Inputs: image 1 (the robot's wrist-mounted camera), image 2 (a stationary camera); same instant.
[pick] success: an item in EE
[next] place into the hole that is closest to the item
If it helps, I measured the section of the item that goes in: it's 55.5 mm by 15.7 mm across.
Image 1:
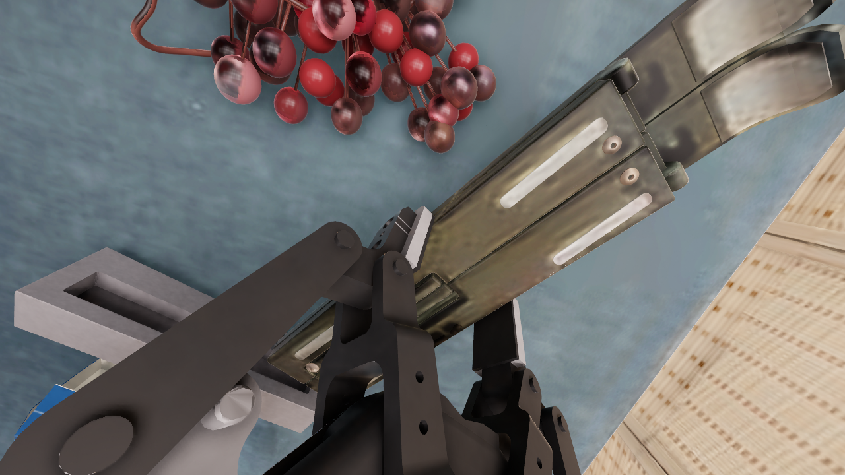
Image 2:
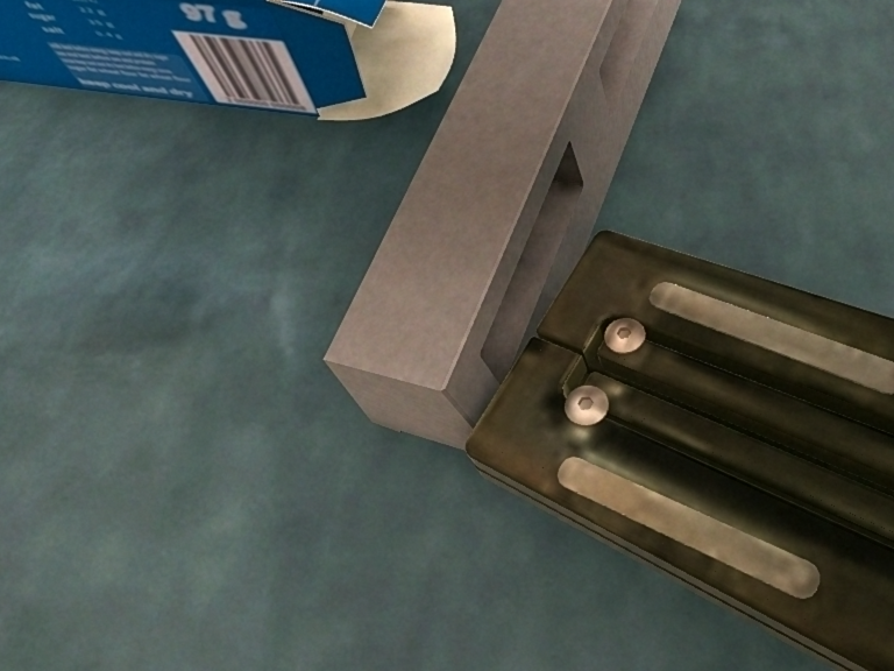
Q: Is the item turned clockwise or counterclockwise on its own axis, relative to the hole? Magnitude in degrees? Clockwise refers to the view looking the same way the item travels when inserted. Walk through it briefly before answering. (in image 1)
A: Across its leading end, its midline runs from (271,350) to (343,394)
Matched to the hole, that would run from (271,351) to (343,393)
So it's rolled about 1° clockwise
=> Clockwise, 1°
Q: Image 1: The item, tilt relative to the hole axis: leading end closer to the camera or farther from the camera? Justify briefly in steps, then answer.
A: Leading end at (309,373)
50 mm back along its center line: (361,336)
If it were straight, that would be at (348,329)
The difference has a component of 3.9 px farther from the camera
At about 1.41 px/mm, that's 3.9 / 1.41 = 2.8 mm
Its back end leans asin(2.8 / 50) = 3° that way, so its leading end points closer to the camera
=> Closer
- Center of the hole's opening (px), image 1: (272,364)
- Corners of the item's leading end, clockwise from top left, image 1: (278,339), (346,383), (339,406), (264,361)
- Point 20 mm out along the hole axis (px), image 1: (285,347)
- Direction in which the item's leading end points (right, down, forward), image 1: [-0.74, 0.59, 0.33]
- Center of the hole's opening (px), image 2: (536,261)
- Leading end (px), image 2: (540,350)
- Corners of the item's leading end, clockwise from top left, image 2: (598,224), (609,266), (481,477), (458,449)
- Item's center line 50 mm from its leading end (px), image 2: (785,453)
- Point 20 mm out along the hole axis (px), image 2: (622,275)
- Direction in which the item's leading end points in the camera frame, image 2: [-0.79, -0.35, 0.51]
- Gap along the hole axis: 9.6 mm
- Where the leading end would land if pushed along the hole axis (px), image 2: (499,341)
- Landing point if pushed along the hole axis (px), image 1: (302,380)
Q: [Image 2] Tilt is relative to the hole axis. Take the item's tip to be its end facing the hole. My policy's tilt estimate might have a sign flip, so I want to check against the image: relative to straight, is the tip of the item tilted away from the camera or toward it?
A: The tip is tilted away from the camera.
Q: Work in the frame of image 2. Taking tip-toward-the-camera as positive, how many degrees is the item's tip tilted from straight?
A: -4 degrees
